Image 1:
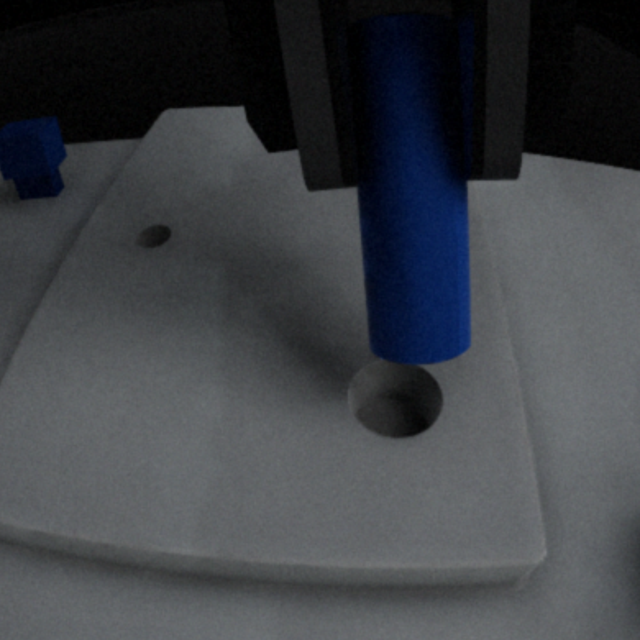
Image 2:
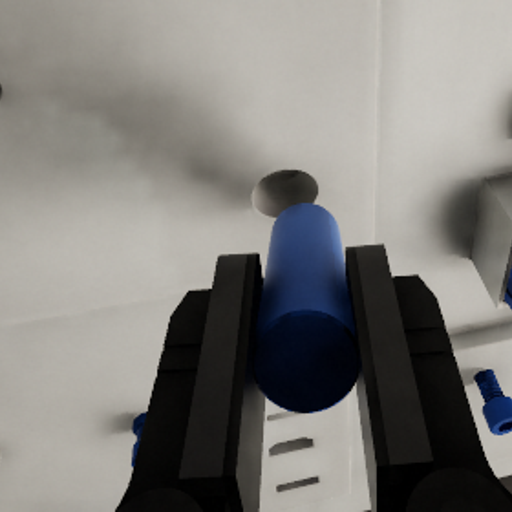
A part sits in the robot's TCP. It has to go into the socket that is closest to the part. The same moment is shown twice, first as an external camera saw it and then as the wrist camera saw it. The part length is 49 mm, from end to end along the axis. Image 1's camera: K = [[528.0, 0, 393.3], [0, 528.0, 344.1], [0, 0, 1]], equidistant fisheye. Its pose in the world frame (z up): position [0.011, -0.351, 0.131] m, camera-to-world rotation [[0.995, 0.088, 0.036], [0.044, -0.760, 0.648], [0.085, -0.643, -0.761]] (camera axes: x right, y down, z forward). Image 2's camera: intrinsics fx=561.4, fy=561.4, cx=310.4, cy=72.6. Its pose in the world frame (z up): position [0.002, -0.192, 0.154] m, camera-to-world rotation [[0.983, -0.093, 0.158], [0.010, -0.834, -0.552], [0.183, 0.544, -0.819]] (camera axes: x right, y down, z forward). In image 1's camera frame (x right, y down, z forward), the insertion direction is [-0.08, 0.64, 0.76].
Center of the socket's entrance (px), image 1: x=395, y=396
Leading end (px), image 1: x=420, y=346
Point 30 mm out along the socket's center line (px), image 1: x=415, y=270
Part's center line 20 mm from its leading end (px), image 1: x=414, y=220
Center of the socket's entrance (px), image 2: x=285, y=194
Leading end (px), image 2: x=305, y=235
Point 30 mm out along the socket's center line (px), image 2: x=306, y=297
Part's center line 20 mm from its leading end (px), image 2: x=305, y=274
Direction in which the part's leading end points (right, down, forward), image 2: [-0.01, -0.09, 1.00]
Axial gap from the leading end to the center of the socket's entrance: 14 mm
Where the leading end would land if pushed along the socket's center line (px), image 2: x=295, y=192
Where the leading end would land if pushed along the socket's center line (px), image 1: x=410, y=396

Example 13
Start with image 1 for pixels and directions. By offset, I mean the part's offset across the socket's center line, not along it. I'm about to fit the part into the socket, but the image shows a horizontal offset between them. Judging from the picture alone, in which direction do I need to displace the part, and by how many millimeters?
Left, 3 mm.

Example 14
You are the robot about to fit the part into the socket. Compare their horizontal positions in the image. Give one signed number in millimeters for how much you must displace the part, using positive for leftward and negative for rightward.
+3 mm

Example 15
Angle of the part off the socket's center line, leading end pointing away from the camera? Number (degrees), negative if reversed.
-28

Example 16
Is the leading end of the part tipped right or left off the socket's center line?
Right

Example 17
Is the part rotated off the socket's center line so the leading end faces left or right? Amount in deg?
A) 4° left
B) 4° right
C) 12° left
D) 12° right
D

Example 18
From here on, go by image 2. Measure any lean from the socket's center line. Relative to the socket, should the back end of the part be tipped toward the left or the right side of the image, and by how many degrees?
Toward the right side, 5 degrees

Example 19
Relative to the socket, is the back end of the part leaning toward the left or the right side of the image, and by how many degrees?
Toward the left side, 5 degrees
